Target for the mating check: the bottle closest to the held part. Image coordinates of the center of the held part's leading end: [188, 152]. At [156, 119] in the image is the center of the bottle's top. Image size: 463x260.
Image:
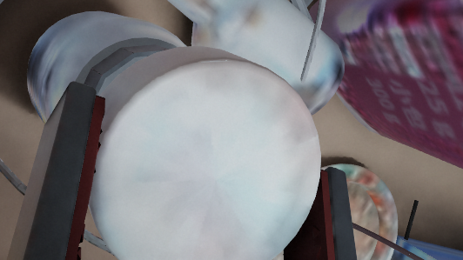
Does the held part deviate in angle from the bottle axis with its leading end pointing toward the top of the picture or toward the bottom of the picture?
Up

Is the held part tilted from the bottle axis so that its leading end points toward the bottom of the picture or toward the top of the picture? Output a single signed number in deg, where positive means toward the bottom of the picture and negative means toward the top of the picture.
-2

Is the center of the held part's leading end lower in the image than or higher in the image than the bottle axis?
Higher

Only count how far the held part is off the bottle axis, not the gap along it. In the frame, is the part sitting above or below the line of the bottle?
Above

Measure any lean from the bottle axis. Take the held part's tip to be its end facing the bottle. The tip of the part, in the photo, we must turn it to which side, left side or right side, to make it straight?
left

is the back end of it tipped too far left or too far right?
left

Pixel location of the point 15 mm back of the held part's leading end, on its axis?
[208, 172]

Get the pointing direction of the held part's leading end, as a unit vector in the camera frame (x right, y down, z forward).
[-0.37, -0.22, 0.90]

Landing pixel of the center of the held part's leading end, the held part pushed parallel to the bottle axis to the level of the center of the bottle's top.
[131, 109]
